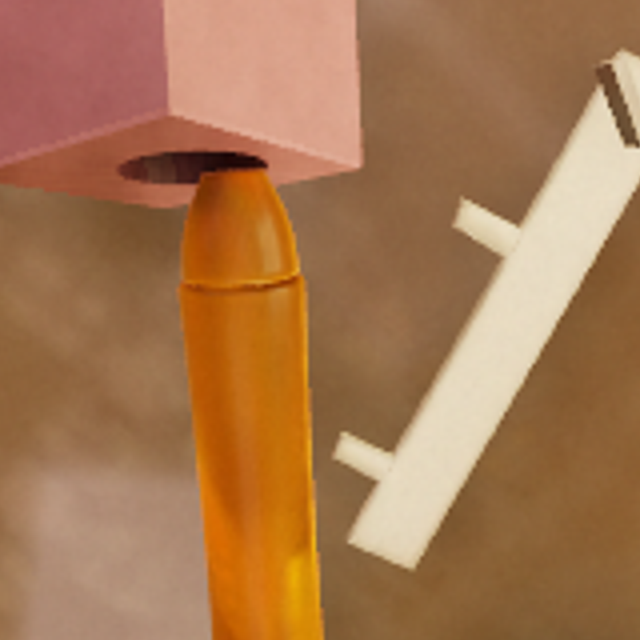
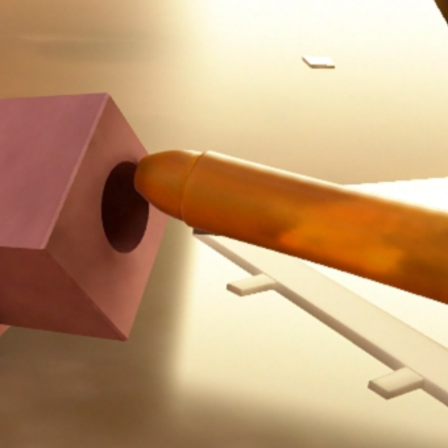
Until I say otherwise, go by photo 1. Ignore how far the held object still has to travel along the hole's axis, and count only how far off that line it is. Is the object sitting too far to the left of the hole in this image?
No

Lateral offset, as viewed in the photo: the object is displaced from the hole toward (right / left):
Right

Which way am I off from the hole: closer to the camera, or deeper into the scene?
Closer to the camera.

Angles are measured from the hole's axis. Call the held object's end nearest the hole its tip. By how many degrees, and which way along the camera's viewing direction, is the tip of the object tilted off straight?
14° toward the camera

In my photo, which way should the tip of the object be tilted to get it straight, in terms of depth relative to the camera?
Away from the camera
